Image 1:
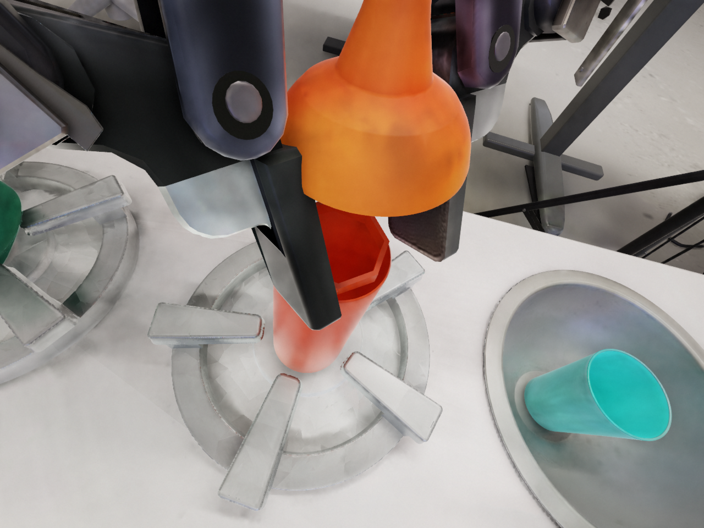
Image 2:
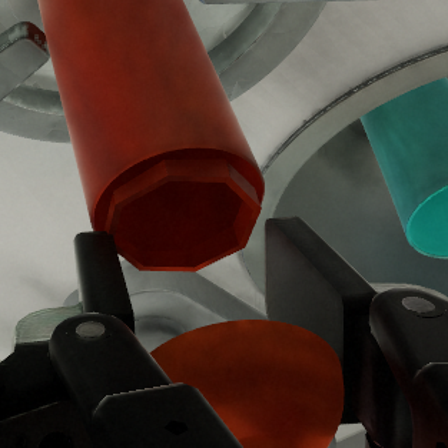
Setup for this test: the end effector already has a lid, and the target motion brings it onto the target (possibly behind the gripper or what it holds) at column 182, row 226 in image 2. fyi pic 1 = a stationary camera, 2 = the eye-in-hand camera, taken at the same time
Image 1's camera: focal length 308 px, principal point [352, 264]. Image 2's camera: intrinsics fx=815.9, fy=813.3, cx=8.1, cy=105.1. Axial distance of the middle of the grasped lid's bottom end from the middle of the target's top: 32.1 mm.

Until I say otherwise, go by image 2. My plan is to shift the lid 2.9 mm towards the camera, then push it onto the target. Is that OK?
No. Tilt the lid's rear end 7 degrees away from the camera, pivoting on its leading end. Then make that move, and push it straight on.

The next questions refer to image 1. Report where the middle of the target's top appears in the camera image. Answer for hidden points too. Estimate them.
[336, 238]

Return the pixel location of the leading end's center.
[371, 148]

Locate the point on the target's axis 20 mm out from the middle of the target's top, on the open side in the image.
[346, 188]

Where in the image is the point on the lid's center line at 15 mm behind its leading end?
[384, 57]

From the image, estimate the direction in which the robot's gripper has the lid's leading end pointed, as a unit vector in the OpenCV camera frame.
[-0.08, 0.56, 0.82]

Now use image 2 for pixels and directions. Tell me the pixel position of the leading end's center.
[229, 388]

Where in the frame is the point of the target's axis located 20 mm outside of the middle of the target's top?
[205, 316]

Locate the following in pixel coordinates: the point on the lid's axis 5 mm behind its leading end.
[237, 416]

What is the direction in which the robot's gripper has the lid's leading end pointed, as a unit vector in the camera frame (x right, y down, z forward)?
[-0.01, -0.57, 0.82]

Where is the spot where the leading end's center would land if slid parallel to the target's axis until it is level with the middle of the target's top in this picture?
[190, 234]

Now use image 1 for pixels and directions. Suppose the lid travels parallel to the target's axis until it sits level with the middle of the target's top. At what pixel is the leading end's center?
[347, 243]

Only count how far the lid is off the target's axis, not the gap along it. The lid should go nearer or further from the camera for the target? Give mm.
Further, 0.7 mm.

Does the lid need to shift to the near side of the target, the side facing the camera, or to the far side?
far

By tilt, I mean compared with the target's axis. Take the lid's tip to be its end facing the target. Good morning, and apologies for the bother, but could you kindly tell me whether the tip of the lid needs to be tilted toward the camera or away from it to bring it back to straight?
Away

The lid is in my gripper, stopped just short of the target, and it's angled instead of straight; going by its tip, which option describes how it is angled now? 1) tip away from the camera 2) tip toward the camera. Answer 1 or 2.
2
